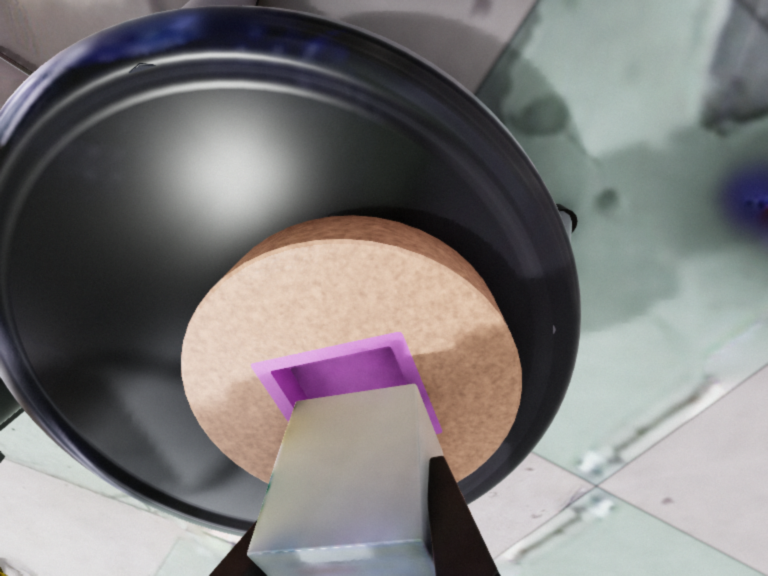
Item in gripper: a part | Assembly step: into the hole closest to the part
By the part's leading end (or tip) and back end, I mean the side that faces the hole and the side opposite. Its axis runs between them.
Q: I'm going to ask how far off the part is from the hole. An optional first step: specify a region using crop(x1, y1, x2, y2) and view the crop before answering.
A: crop(180, 240, 510, 570)
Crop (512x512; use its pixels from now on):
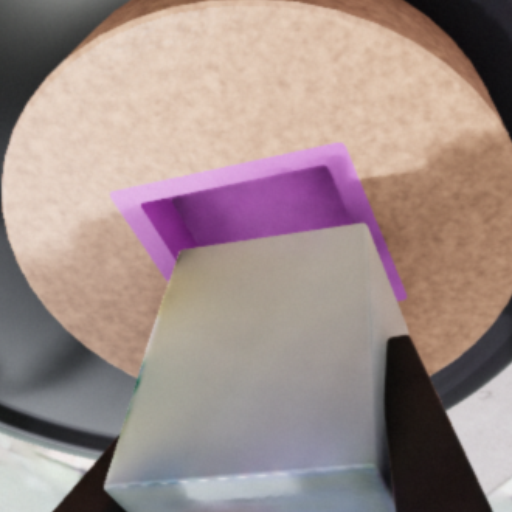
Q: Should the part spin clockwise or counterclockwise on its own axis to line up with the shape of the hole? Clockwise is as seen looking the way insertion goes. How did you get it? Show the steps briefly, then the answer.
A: Across its leading end, its midline runs from (211, 305) to (390, 276)
Matched to the hole, that would run from (212, 307) to (389, 274)
So it's rolled about 2° clockwise
So: Counterclockwise
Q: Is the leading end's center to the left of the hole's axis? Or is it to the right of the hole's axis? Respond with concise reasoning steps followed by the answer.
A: Leading end at (298, 291), hole at (264, 248)
Gap along the axis ≈ 11.6 mm
Pushed straight in, it lands at (301, 250)
Its miss has a component of 37.3 px right
Scale that way ≈ 4.51 px/mm
Offset = 37.3 / 4.51 = 8.3 mm
So: Right
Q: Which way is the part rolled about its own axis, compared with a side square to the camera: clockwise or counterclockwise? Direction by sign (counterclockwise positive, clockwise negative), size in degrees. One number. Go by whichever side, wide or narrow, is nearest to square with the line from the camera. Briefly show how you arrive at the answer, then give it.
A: Across its leading end, its midline runs from (211, 305) to (390, 276)
Square to the camera, that would run from (204, 283) to (391, 300)
So it's rolled about 21° counterclockwise
So: 21
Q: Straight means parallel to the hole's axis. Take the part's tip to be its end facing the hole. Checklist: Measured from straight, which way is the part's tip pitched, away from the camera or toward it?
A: The tip is pitched 4° toward the camera.
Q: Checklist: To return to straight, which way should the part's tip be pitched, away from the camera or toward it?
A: The tip should be pitched 4° away from the camera.
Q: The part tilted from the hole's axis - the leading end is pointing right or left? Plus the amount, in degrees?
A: 0°
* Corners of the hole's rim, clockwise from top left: (140, 204), (329, 156), (380, 289), (209, 325)
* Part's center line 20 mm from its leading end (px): (289, 385)
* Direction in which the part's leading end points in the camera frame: [0.05, -0.50, 0.87]
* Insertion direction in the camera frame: [0.04, -0.45, 0.89]
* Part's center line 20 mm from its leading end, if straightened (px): (290, 381)
